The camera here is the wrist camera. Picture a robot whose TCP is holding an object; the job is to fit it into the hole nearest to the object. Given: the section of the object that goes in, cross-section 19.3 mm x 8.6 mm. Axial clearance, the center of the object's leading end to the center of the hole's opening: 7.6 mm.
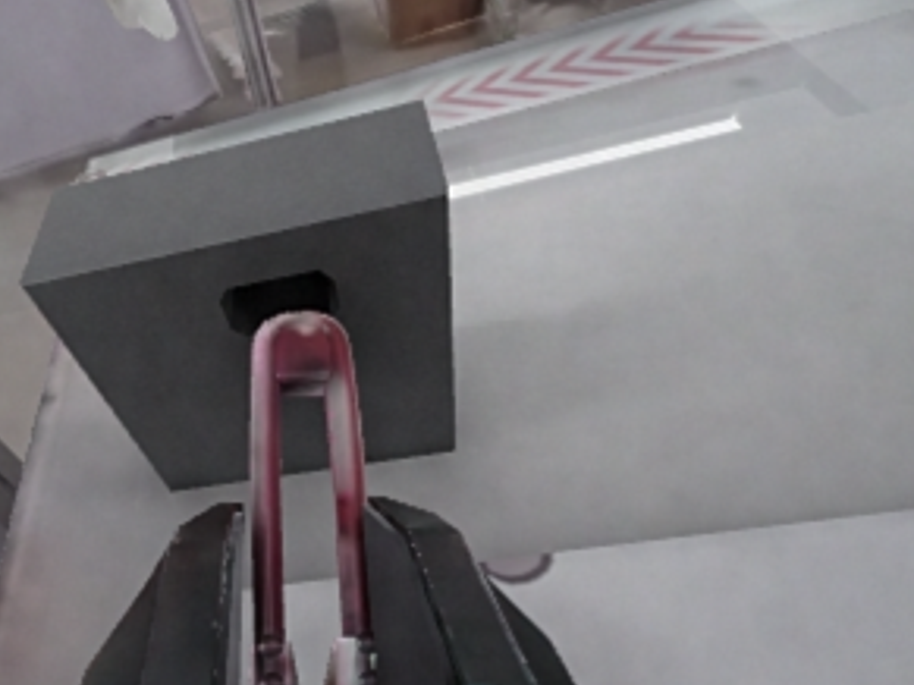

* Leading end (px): (300, 318)
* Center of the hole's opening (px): (280, 304)
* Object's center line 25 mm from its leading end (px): (305, 430)
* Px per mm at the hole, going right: 4.8
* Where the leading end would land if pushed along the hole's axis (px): (299, 293)
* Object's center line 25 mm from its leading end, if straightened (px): (303, 415)
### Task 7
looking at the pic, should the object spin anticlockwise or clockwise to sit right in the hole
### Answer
anticlockwise
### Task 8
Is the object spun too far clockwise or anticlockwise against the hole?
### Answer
clockwise
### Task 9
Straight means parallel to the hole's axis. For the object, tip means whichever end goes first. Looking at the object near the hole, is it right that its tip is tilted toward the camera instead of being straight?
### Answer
Yes
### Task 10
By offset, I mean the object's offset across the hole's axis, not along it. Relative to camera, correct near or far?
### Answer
Far
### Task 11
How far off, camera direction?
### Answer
3 mm too close to the camera.
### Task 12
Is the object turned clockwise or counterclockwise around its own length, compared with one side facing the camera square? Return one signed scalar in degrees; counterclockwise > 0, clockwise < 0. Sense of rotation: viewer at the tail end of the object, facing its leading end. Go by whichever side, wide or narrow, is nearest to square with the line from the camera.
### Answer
-3
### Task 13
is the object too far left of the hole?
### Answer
no
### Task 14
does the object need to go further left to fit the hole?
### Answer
yes
